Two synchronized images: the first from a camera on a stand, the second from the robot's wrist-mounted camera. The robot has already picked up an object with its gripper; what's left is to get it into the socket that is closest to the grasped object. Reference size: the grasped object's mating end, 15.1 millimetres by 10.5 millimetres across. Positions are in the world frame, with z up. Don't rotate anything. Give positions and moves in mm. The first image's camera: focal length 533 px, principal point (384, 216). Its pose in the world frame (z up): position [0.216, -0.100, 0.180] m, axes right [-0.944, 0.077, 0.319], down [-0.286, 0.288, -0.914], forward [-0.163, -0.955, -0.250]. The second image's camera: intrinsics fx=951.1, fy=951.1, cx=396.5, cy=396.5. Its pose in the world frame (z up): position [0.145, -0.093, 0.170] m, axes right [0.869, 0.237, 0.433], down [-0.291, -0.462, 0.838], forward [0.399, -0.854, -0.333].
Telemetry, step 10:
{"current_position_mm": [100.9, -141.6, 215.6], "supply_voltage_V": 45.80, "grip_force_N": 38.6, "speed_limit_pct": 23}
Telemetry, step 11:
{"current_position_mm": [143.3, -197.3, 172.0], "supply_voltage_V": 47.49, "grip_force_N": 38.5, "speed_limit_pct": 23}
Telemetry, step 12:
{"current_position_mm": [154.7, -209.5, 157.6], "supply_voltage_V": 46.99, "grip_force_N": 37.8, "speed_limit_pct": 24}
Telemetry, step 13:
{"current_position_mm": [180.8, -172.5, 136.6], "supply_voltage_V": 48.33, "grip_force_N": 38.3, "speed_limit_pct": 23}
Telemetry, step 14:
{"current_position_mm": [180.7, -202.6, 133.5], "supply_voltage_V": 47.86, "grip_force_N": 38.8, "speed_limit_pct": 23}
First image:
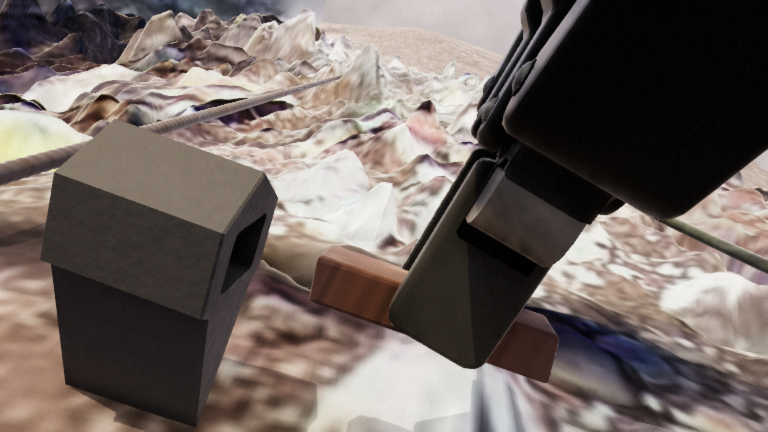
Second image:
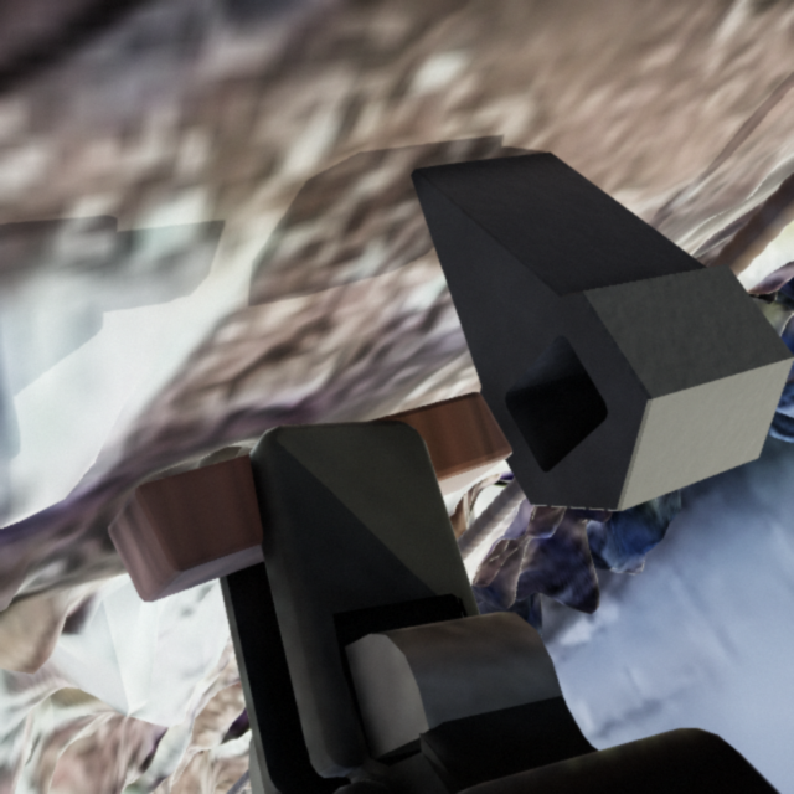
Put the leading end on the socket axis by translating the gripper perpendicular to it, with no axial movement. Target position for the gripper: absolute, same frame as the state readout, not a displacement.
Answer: [180.9, -201.8, 131.9]
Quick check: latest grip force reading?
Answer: 38.8 N
